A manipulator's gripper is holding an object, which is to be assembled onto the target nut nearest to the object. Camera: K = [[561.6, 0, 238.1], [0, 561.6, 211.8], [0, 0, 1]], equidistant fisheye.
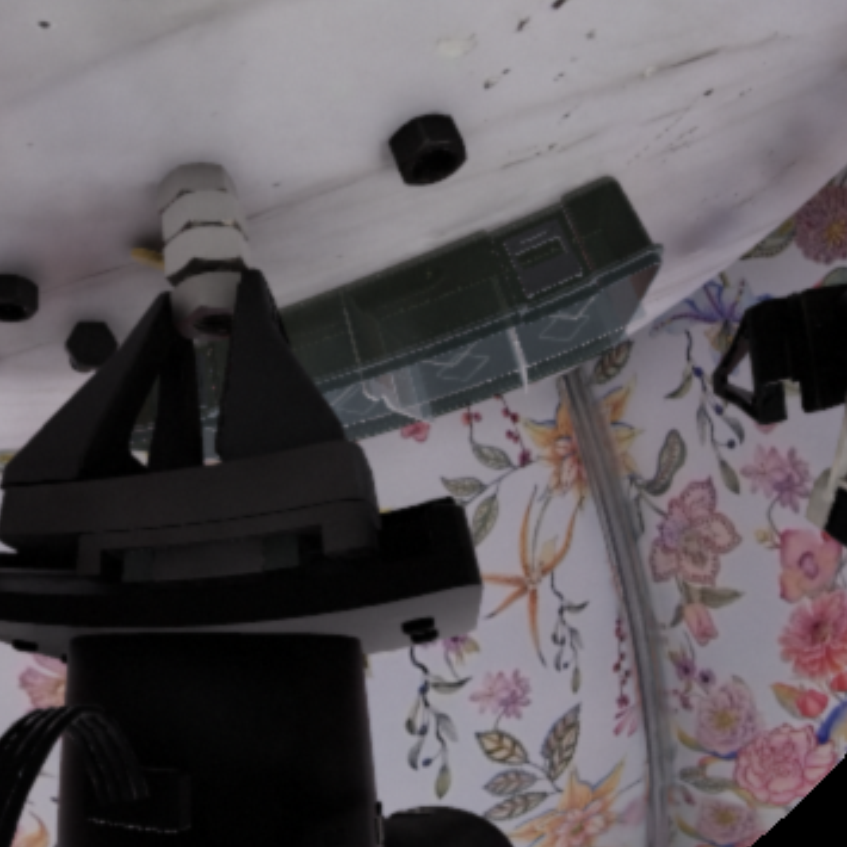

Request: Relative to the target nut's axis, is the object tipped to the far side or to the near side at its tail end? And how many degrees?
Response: Near side, 1°
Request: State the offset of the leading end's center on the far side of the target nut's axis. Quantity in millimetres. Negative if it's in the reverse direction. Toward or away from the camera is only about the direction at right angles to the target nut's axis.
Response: 3
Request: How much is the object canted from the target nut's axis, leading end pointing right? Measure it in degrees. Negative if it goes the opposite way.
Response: 0
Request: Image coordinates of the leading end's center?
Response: [212, 289]
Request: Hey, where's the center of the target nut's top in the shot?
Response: [211, 280]
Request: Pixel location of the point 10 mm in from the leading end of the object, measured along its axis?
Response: [216, 319]
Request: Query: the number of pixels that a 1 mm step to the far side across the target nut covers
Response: 1.5
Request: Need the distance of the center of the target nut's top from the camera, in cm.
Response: 16.6 cm
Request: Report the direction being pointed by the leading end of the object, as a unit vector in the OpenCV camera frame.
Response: [-0.14, -0.82, 0.56]
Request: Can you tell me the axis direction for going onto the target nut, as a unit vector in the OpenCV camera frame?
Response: [-0.15, -0.83, 0.54]
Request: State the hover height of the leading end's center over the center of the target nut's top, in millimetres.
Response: 2 mm
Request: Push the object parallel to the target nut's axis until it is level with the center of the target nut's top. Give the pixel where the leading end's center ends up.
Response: [211, 284]
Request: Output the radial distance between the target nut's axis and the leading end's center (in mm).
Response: 3 mm
